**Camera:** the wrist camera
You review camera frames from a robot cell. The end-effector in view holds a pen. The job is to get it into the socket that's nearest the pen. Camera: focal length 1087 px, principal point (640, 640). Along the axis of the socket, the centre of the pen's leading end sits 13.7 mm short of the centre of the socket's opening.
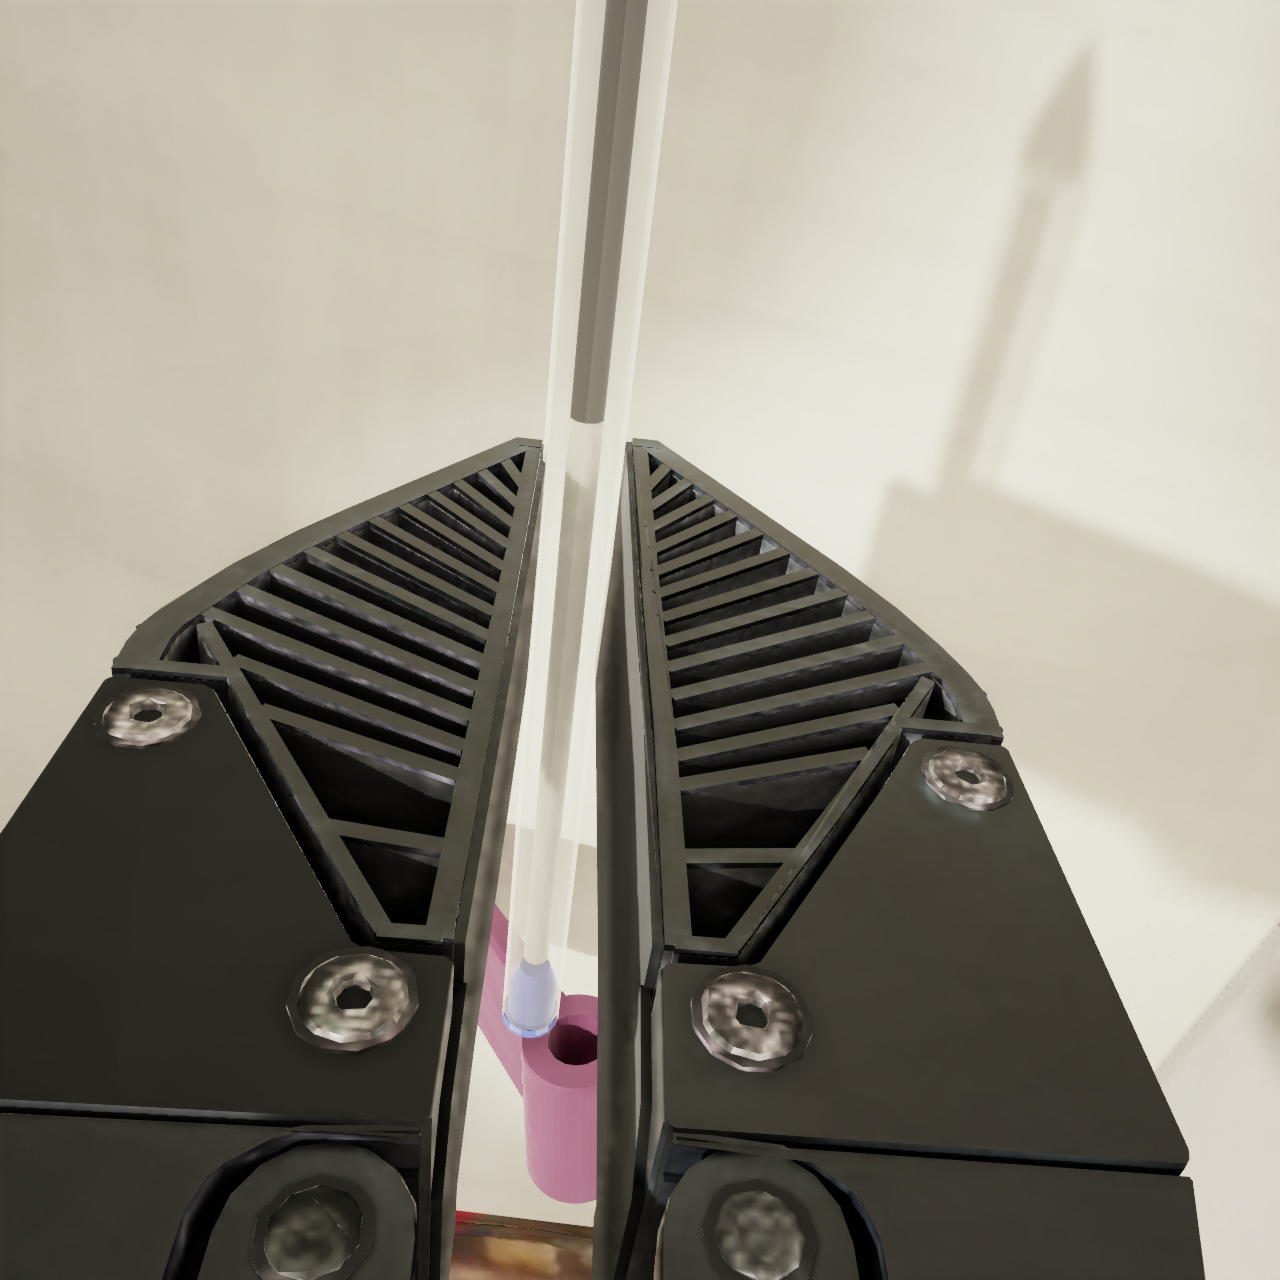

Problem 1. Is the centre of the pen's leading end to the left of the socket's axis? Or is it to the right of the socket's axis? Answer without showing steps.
Left

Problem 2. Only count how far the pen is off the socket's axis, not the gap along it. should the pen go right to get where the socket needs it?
yes

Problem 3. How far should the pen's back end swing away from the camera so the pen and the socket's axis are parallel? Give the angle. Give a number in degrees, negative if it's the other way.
0

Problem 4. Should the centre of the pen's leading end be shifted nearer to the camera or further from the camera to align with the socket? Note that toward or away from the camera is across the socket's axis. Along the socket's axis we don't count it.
Further

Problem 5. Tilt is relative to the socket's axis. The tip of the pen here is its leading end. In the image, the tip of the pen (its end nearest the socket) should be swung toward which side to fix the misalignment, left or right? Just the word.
right

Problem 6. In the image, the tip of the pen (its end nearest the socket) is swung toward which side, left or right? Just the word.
left

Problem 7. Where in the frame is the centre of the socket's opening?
(577, 1039)

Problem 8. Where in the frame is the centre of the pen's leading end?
(529, 1018)

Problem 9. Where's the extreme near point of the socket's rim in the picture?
(578, 1065)

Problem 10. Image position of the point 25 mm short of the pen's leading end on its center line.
(542, 889)

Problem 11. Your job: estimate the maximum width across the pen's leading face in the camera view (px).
56

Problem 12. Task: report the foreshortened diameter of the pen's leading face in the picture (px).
46

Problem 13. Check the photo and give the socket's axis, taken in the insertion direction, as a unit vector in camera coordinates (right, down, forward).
[-0.03, 0.84, 0.55]

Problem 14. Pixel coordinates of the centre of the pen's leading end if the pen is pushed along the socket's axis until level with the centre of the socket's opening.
(532, 1080)
